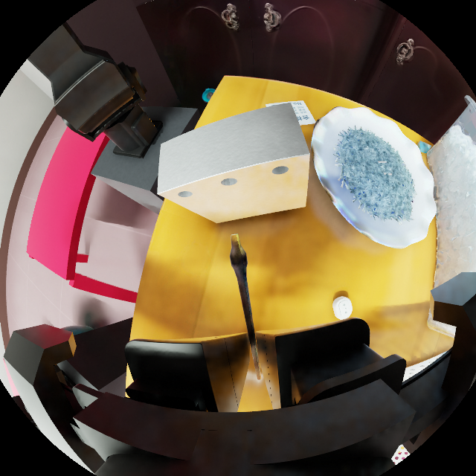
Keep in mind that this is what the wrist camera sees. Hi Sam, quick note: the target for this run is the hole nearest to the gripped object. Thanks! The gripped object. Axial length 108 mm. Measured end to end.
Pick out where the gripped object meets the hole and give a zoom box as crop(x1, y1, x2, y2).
crop(170, 150, 310, 290)
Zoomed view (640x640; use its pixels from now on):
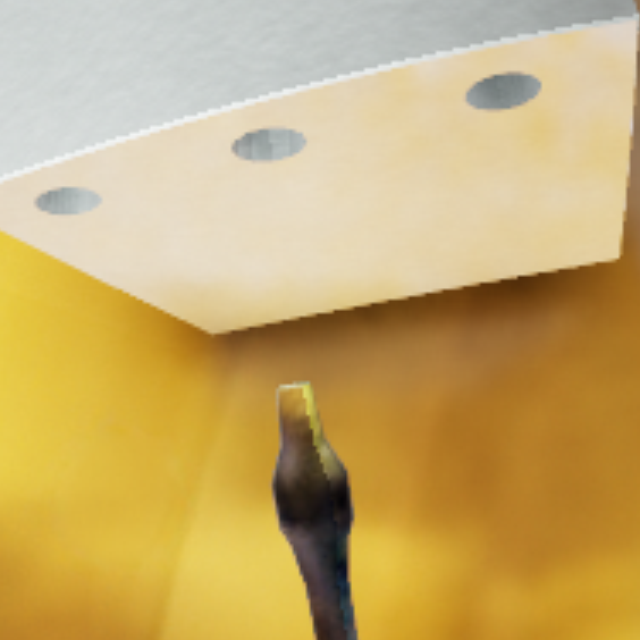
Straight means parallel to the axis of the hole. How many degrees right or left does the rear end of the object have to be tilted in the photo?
3° left.
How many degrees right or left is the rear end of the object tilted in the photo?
3° right.
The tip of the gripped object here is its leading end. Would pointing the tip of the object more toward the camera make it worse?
Yes
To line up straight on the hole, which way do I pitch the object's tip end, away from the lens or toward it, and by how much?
Away from the lens, 17°
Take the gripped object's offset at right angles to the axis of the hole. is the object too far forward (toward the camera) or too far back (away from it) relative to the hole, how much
too far forward, 2.1 mm
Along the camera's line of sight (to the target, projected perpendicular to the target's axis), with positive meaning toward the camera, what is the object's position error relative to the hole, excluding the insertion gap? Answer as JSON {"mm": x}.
{"mm": 2.1}
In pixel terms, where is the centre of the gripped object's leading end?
(293,385)
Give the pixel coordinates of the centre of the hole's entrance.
(269,145)
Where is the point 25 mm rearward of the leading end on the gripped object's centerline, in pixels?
(328,592)
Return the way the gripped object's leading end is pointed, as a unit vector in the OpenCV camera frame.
[-0.16, -0.98, -0.13]
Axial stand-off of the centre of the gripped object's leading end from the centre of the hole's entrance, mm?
31.4 mm
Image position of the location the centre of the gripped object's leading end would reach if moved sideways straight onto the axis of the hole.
(295,389)
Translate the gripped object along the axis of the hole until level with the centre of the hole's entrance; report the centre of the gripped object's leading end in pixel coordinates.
(266,137)
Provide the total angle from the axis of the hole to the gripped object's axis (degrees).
18°
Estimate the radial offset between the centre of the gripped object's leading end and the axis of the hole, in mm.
2.1 mm
